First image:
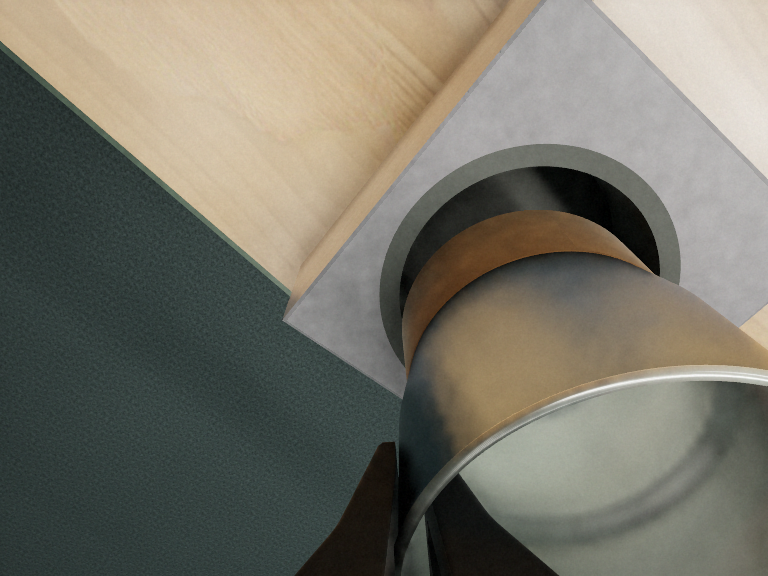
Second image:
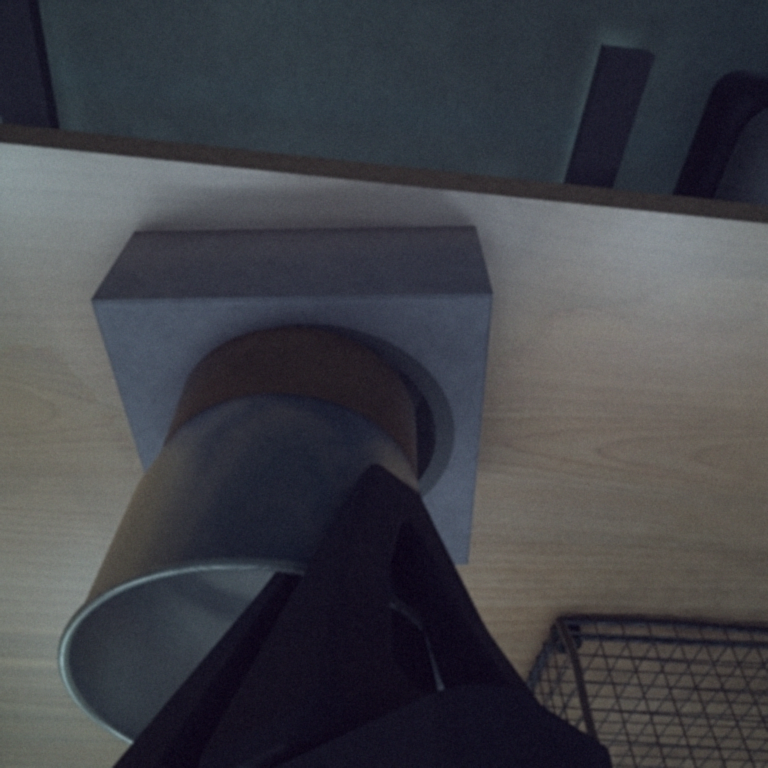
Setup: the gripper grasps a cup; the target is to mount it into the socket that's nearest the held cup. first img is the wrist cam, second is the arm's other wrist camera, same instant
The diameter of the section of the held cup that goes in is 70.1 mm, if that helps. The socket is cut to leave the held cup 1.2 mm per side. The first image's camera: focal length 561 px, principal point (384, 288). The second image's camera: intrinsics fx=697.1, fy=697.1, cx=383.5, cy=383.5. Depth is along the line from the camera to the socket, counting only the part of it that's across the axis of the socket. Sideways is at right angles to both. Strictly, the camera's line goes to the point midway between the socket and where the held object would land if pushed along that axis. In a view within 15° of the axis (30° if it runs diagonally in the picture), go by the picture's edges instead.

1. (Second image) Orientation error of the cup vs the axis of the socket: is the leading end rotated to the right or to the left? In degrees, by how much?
0.4 degrees right

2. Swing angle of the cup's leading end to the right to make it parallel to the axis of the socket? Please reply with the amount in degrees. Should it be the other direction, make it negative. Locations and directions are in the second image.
-0.4

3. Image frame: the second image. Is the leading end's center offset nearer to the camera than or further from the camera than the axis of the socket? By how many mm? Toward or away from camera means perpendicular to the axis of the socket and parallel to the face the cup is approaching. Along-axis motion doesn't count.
6.7 mm nearer

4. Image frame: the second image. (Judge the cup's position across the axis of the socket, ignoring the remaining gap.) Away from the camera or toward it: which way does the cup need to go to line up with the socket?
away

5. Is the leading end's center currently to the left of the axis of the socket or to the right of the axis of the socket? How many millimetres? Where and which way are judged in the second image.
6.1 mm left

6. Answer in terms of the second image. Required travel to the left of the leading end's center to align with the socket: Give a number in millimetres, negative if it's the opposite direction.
-6.1
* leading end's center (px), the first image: (522, 325)
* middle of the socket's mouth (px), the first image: (528, 295)
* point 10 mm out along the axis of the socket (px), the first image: (537, 311)
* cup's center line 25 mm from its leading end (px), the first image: (546, 375)
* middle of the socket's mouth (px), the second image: (317, 439)
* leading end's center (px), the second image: (298, 424)
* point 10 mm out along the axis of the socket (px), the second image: (314, 462)
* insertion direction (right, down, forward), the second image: [-0.01, -0.61, 0.79]
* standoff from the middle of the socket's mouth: 1.4 mm
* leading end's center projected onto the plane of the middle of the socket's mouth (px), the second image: (298, 421)
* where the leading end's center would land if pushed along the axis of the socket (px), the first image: (521, 323)
